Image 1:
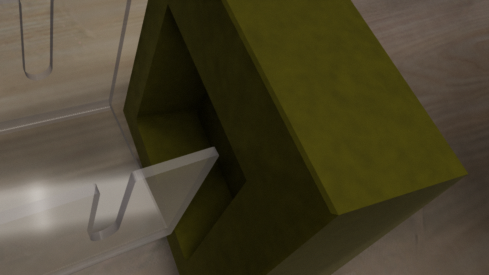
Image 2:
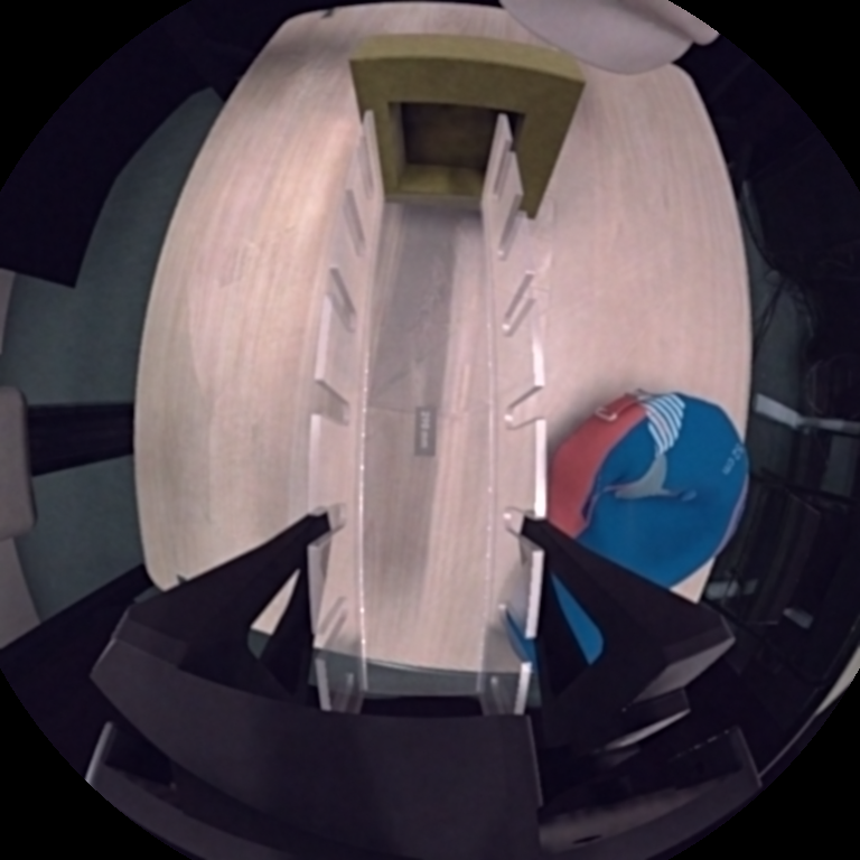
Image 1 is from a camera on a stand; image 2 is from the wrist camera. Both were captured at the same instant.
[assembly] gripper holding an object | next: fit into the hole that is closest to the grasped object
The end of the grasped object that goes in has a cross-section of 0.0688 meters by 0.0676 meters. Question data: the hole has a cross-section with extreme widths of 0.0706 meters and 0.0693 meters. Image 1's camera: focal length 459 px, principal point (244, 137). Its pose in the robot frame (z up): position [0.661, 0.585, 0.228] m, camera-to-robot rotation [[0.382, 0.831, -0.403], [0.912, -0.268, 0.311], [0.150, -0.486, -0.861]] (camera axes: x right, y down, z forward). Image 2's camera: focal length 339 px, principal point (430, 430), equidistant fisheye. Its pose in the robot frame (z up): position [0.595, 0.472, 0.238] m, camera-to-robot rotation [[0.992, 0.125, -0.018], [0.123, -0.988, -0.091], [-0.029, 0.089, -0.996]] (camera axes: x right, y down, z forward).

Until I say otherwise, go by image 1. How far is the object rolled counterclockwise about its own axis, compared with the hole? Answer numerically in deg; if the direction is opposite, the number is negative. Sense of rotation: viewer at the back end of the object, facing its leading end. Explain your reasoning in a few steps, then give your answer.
Across its leading end, its midline runs from (117, 53) to (190, 202)
Matched to the hole, that would run from (117, 54) to (191, 201)
So it's rolled about 2° clockwise
So: -2
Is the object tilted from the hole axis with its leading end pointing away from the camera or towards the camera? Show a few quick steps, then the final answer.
Leading end at (151, 122)
30 mm back along its center line: (68, 144)
If it were straight, that would be at (66, 135)
The difference has a component of 0.6 px towards the camera
At about 0.46 px/mm, that's 0.6 / 0.46 = 1.3 mm
Its back end leans asin(1.3 / 30) = 2° that way, so its leading end points away from the camera
So: away
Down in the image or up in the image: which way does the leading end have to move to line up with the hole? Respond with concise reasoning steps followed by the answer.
Leading end at (151, 122), hole at (177, 143)
Gap along the axis ≈ 7.0 mm
Pushed straight in, it lands at (169, 120)
Its miss has a component of 24.4 px up in the image
Scale that way ≈ 2.69 px/mm
Offset = 24.4 / 2.69 = 9.1 mm
So: down
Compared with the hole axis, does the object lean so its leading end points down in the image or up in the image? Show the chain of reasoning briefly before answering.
Leading end at (151, 122)
30 mm back along its center line: (68, 144)
If it were straight, that would be at (66, 135)
The difference has a component of 8.6 px down in the image
At about 2.98 px/mm, that's 8.6 / 2.98 = 2.9 mm
Its back end leans asin(2.9 / 30) = 6° that way, so its leading end points up in the image
So: up
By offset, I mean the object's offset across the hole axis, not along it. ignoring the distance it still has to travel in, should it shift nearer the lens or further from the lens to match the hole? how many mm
nearer the lens, 4.5 mm
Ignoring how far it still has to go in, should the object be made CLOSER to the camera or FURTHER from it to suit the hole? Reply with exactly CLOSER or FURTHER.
CLOSER
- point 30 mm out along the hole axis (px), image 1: (94, 158)
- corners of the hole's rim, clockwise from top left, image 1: (167, 3), (246, 180), (186, 263), (135, 121)
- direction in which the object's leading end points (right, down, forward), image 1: [0.82, -0.25, 0.52]
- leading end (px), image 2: (434, 157)
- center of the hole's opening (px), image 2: (453, 153)
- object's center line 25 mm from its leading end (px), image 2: (433, 184)
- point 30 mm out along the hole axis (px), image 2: (448, 184)
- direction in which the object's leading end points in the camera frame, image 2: [0.02, -0.99, 0.11]
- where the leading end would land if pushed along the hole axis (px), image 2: (435, 150)
